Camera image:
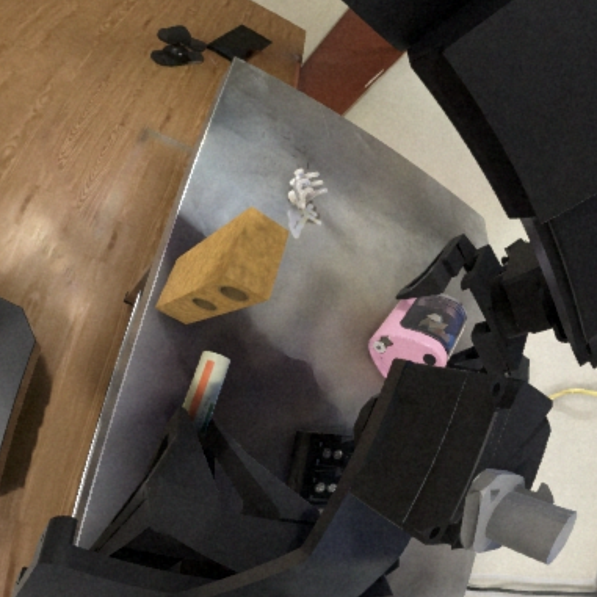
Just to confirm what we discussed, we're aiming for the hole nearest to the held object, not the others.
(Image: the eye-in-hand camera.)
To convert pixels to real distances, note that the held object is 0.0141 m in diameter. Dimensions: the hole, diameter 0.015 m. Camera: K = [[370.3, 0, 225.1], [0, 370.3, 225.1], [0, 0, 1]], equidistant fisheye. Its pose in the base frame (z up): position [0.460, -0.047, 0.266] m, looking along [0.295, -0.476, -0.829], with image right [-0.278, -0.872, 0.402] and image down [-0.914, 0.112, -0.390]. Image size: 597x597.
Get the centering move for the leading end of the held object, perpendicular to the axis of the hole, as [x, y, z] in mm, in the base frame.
[1.6, 2.0, -0.8]
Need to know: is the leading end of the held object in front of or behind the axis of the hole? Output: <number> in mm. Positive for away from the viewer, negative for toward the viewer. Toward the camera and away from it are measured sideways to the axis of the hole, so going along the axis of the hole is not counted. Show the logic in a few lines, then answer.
Leading end at (216, 355), hole at (233, 293)
Gap along the axis ≈ 34.2 mm
Pushed straight in, it lands at (238, 295)
Its miss has a component of 0.0 px away from the viewer
Scale that way ≈ 0.72 px/mm
Offset = 0.0 / 0.72 = 0.0 mm
Answer: 0.0
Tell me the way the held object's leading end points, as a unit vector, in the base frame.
[0.79, -0.61, -0.02]
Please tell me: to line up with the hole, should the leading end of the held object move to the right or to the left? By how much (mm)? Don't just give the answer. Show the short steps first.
Leading end at (216, 355), hole at (233, 293)
Gap along the axis ≈ 34.2 mm
Pushed straight in, it lands at (238, 295)
Its miss has a component of 5.2 px to the right
Scale that way ≈ 1.9 px/mm
Offset = 5.2 / 1.9 = 2.7 mm
Answer: Left, 2.7 mm
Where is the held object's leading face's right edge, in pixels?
(230, 360)
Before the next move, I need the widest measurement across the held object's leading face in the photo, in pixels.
29 px
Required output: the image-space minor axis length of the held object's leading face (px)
7 px
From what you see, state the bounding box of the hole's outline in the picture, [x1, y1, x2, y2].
[220, 286, 247, 300]
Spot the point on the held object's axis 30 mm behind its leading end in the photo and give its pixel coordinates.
(196, 411)
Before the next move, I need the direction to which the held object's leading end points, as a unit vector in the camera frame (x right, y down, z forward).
[0.31, -0.78, 0.54]
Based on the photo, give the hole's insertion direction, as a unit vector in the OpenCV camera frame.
[0.32, -0.79, 0.53]
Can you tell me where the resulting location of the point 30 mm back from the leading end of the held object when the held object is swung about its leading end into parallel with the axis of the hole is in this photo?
(195, 411)
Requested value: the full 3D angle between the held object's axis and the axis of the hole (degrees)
1 deg
